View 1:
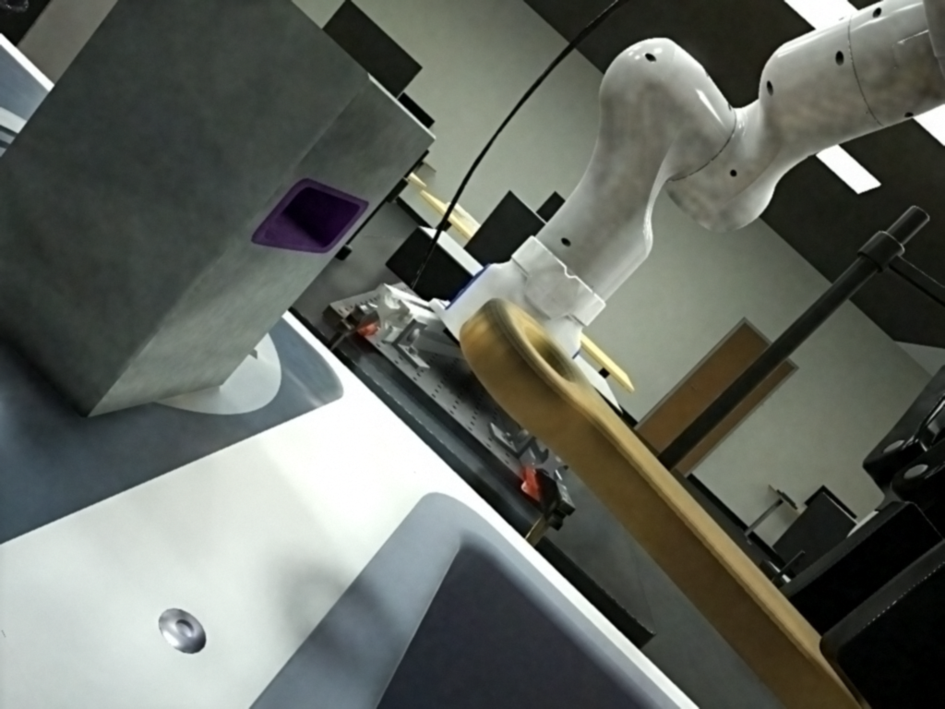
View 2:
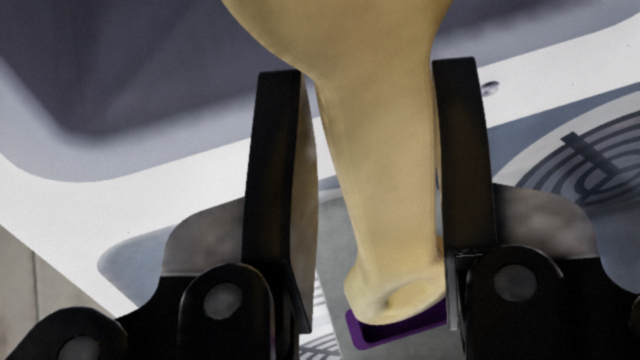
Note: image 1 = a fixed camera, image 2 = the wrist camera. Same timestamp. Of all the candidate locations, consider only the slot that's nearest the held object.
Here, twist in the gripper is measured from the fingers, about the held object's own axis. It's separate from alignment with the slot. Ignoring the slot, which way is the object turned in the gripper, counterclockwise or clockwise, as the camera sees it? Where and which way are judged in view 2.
It's turned counterclockwise in the gripper.
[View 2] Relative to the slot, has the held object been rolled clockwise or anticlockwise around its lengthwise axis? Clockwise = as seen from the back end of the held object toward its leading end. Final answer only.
anticlockwise
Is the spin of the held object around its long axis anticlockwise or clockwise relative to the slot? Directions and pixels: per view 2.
anticlockwise
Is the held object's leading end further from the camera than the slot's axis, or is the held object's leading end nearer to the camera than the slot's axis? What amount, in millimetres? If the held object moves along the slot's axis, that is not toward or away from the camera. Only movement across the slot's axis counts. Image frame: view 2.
8 mm nearer
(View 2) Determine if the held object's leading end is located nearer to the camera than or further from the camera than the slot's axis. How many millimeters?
8 mm nearer
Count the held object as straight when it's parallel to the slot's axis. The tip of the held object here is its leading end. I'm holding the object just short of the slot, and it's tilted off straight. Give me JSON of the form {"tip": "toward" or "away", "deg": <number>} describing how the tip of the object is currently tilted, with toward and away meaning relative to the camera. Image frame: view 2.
{"tip": "toward", "deg": 5.1}
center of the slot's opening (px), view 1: (316, 220)
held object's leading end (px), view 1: (476, 311)
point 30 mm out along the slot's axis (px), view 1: (433, 333)
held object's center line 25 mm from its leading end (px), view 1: (568, 415)
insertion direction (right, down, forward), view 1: [-0.72, -0.69, 0.07]
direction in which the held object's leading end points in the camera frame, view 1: [-0.66, -0.75, 0.06]
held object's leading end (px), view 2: (405, 303)
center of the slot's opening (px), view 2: (407, 312)
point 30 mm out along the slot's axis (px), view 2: (403, 277)
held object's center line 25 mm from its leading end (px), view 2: (399, 260)
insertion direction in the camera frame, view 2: [0.14, 0.47, 0.87]
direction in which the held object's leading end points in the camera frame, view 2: [0.15, 0.55, 0.82]
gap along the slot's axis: 33 mm
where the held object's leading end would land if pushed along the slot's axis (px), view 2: (409, 338)
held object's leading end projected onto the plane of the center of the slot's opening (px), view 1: (348, 188)
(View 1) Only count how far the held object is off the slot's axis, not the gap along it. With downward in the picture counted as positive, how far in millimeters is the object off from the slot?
-8 mm
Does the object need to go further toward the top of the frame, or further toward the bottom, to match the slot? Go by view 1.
Further toward the bottom
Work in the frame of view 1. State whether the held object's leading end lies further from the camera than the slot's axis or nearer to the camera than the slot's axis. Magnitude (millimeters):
1 mm further
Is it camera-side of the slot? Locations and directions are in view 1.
No.
